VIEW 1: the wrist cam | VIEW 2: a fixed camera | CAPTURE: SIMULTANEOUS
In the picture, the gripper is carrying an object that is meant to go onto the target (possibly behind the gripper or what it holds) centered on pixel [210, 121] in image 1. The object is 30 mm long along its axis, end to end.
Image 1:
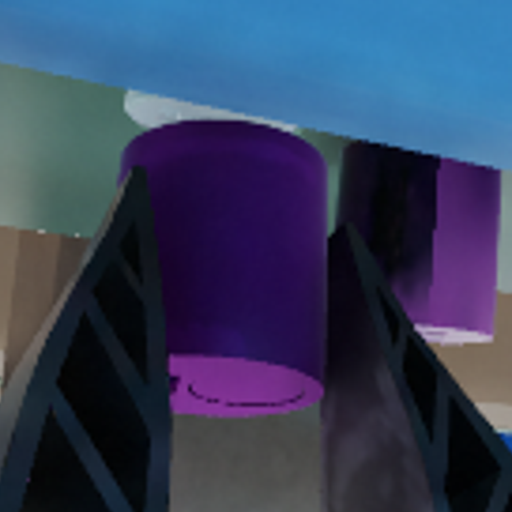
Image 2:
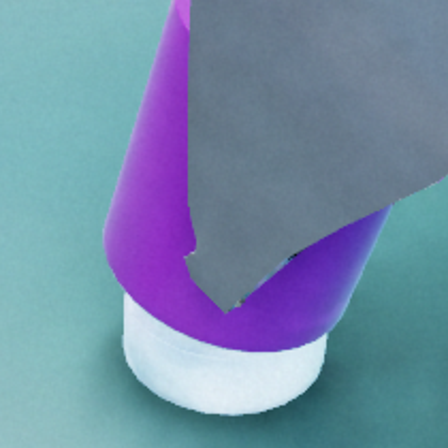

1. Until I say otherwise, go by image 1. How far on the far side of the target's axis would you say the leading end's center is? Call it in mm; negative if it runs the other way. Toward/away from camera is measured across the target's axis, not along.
0.1

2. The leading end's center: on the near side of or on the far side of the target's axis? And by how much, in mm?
Far side, 0.1 mm

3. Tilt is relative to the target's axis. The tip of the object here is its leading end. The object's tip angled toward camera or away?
away

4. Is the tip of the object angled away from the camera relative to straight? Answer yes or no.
yes

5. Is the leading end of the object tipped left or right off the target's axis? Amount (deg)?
Left, 2°
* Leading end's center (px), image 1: [224, 167]
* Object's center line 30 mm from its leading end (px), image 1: [212, 388]
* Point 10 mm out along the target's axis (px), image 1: [202, 195]
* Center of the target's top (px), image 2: [227, 291]
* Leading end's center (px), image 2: [226, 260]
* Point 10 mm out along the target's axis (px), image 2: [233, 217]
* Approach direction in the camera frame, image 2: [-0.06, 0.86, 0.51]
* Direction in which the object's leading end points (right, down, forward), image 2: [-0.28, 0.78, 0.56]
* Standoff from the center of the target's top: 6.0 mm
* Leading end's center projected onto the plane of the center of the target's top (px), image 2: [222, 304]
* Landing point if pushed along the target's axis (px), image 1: [228, 123]
